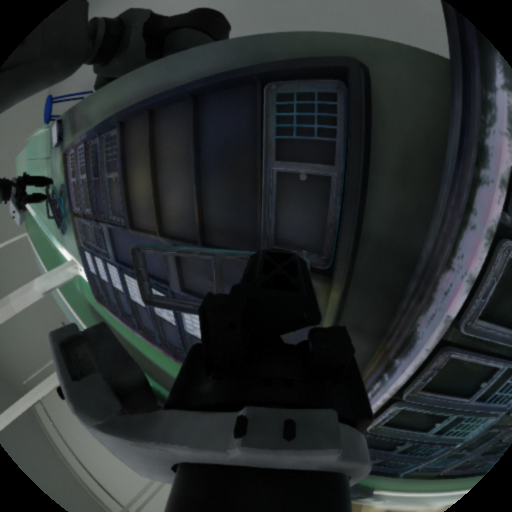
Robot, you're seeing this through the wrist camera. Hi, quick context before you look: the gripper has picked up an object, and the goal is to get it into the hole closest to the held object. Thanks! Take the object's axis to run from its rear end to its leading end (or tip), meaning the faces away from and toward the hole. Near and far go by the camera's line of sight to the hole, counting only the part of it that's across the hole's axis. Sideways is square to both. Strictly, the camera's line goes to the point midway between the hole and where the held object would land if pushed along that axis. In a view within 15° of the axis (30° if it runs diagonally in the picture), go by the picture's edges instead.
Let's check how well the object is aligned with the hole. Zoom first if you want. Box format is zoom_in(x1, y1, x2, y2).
zoom_in(80, 110, 390, 420)
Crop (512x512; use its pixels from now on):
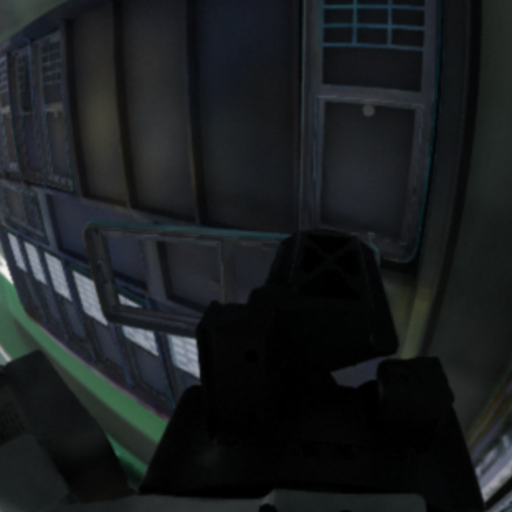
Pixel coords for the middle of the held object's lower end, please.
x=220, y=285
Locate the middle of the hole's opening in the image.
x=244, y=291
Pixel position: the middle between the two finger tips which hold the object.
x=321, y=299
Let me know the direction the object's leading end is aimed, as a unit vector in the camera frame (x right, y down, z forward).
[0.14, -0.42, 0.90]
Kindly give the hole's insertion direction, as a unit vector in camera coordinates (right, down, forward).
[0.45, -0.38, 0.81]
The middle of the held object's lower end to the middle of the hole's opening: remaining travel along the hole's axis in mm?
37.1 mm
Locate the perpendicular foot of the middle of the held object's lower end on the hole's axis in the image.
x=204, y=326
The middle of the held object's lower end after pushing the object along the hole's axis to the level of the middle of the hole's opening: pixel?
x=263, y=251
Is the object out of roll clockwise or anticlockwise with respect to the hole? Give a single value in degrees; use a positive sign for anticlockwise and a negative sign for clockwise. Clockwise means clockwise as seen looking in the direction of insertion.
-1
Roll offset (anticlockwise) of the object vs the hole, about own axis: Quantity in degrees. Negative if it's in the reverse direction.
-1
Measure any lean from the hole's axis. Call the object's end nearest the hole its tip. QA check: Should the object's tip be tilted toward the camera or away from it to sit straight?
The tip should be tilted 13° toward the camera.
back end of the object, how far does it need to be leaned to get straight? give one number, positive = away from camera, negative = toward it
+13°
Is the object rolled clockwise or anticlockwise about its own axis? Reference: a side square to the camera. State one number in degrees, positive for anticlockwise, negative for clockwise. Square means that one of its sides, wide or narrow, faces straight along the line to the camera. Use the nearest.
29
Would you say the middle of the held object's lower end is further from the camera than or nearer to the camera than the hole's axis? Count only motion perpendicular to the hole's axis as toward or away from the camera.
nearer
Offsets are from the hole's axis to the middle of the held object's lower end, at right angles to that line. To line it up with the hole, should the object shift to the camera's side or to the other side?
the other side
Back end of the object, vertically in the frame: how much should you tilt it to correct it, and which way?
13°, up
